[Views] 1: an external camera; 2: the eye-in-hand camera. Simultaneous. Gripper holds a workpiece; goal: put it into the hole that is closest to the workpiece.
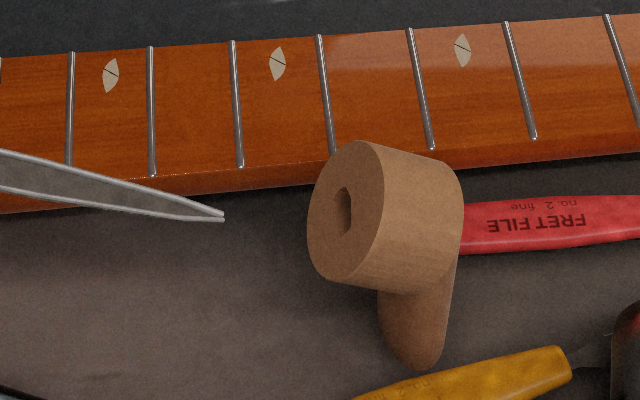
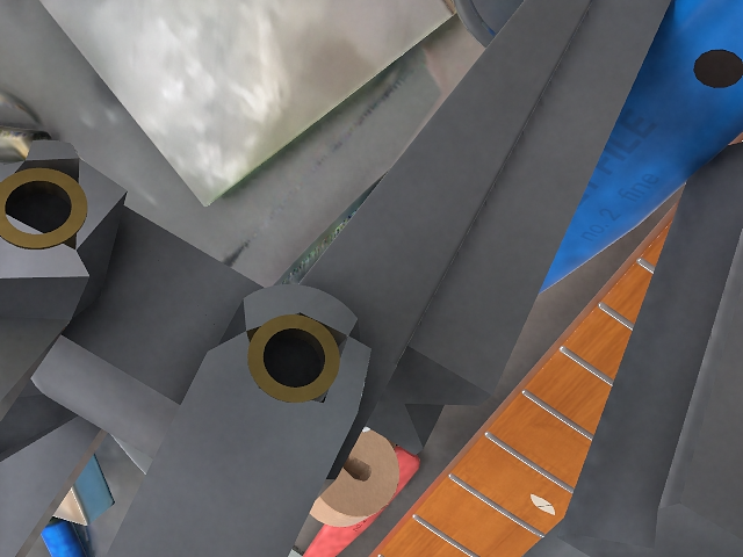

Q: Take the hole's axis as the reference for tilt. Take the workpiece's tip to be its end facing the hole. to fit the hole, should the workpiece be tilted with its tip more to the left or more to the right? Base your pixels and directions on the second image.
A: left
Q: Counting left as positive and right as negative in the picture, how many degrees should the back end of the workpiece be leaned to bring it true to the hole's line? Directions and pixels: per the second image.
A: -4°
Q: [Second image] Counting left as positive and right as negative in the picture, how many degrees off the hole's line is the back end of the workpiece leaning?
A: 4°
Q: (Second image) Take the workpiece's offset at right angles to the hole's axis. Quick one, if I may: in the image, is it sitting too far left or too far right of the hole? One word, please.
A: left
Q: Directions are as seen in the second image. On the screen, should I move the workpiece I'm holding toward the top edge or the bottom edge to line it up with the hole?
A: bottom
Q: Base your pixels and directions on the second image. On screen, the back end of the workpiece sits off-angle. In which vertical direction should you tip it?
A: Up
